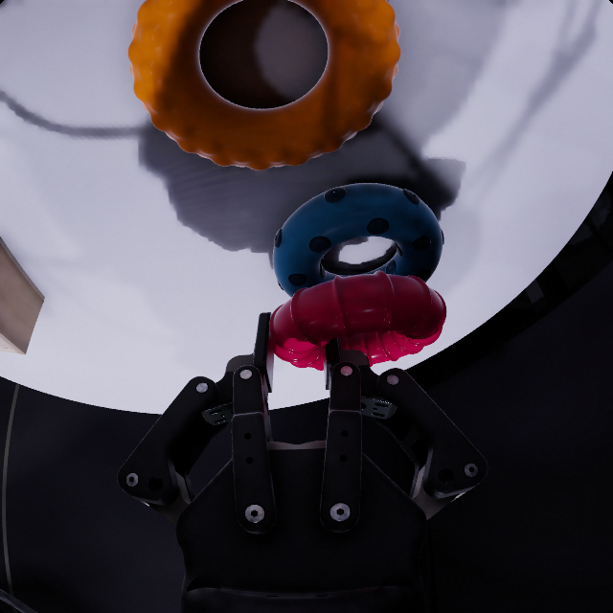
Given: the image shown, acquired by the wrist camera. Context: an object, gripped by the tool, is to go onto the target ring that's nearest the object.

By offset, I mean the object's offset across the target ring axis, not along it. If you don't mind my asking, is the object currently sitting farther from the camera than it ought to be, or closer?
farther
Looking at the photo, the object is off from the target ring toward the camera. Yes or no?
No
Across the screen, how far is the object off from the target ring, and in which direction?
8.7 mm to the left
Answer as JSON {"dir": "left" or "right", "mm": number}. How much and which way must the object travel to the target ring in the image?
{"dir": "right", "mm": 8.7}
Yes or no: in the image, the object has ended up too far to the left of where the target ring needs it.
Yes
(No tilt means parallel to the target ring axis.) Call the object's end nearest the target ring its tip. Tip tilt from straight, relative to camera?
8° toward the camera.
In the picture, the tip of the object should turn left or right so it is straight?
left
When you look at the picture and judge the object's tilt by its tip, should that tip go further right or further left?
The tip should go further left.
